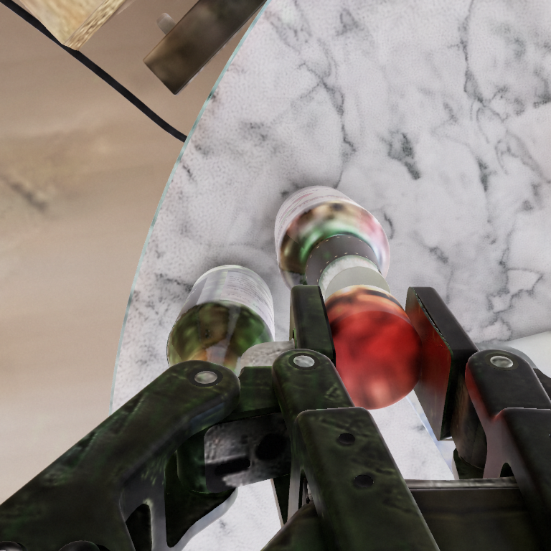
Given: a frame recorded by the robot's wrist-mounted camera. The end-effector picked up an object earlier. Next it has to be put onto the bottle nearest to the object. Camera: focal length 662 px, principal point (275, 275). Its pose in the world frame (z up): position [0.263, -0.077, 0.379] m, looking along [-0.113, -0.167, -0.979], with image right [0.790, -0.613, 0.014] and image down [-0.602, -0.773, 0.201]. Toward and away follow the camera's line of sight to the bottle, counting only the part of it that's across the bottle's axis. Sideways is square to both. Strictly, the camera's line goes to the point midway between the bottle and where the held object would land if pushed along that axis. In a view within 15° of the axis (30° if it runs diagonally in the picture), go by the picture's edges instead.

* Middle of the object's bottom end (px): (359, 330)
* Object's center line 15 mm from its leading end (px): (369, 352)
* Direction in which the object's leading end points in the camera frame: [-0.04, -0.27, 0.96]
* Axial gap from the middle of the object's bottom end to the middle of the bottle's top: 39.6 mm
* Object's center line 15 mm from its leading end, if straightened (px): (368, 348)
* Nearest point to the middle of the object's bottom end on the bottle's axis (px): (378, 335)

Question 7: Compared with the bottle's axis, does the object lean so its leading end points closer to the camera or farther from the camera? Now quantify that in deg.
Closer, 4°

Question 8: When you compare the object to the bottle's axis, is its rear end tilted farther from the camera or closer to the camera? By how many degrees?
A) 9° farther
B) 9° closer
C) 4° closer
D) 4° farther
D

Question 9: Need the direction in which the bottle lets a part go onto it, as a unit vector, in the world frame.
[0.00, 0.00, -1.00]

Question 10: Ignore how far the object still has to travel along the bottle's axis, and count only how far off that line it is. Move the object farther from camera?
Yes

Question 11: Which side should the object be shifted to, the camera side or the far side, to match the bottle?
The far side, 3.6 mm.

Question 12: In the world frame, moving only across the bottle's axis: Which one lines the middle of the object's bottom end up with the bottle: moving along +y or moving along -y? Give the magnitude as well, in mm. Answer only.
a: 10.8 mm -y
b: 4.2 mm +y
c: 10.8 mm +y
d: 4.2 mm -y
d

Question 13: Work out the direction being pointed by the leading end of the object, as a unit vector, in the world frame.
[0.02, 0.07, -1.00]
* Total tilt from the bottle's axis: 4°
